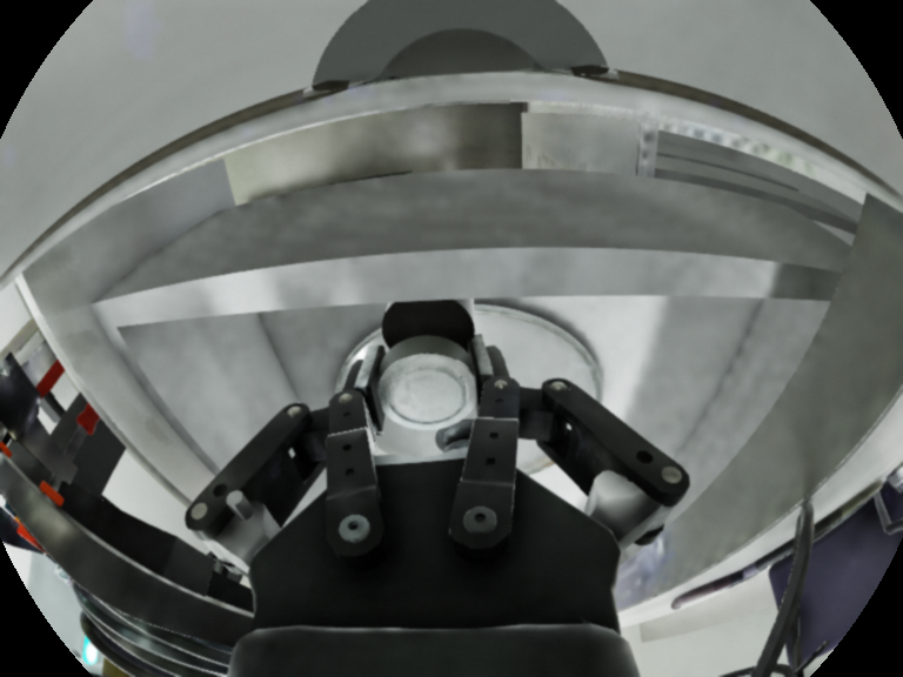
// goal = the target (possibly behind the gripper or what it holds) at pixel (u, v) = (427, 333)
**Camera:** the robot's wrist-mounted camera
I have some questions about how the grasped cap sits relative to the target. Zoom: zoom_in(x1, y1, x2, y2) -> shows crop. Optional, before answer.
zoom_in(300, 250, 520, 470)
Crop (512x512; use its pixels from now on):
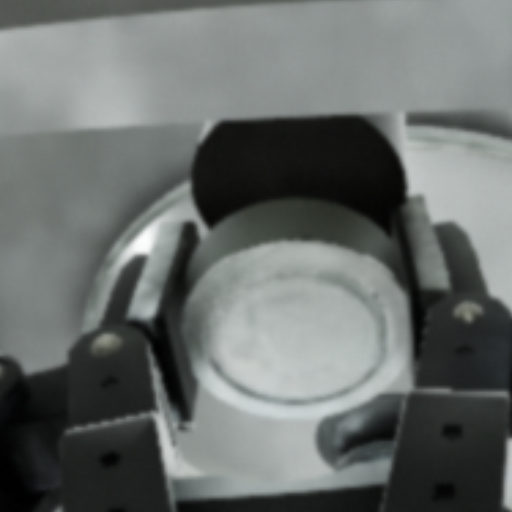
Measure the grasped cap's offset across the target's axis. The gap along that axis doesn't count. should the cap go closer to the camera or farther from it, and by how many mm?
closer to the camera, 13 mm
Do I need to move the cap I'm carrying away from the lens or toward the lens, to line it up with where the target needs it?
I need to move it toward the lens.
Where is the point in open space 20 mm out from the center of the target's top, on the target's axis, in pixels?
[287, 266]
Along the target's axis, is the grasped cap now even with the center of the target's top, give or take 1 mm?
no
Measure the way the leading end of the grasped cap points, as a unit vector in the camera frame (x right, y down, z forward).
[-0.08, -0.54, 0.84]
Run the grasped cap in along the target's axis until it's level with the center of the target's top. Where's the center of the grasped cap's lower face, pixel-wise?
[301, 246]
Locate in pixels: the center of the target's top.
[298, 192]
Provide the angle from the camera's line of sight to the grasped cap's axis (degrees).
39.0°
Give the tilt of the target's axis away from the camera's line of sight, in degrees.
37.2°
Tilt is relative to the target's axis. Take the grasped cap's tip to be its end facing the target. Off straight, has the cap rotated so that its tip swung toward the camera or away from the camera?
Away from the camera
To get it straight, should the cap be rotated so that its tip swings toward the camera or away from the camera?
Toward the camera
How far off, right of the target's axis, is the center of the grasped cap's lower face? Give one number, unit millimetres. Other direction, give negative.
+2
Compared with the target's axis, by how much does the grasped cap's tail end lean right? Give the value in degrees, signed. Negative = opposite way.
+5.5
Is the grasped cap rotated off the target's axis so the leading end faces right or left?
left
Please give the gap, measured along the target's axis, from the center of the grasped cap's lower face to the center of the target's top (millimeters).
13 mm
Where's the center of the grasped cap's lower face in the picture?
[295, 292]
